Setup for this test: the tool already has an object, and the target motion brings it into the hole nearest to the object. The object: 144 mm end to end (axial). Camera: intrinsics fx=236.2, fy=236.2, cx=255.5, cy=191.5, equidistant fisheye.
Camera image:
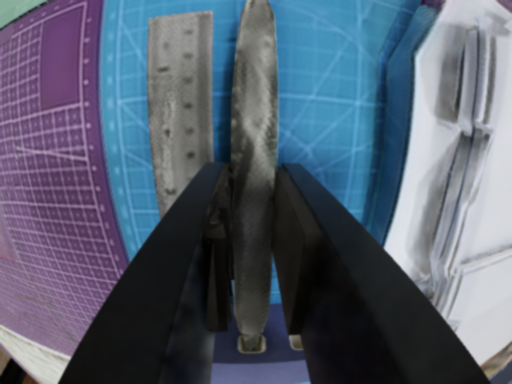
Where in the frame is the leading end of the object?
(251, 350)
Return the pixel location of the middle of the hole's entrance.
(251, 343)
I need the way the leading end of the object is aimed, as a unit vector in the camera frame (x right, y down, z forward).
[-0.02, 0.97, 0.25]
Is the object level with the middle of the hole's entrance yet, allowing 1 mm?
Yes
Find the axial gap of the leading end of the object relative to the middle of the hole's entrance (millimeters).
0.4
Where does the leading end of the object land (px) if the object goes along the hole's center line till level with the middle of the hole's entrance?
(251, 351)
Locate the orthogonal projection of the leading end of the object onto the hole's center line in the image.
(251, 343)
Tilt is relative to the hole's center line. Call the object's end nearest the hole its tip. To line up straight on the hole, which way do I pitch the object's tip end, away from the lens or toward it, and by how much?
Away from the lens, 7°
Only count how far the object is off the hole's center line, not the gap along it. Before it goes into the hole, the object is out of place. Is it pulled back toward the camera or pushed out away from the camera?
Pulled back
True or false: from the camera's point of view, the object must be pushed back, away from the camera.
True
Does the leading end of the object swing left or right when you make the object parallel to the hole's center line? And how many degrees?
0°
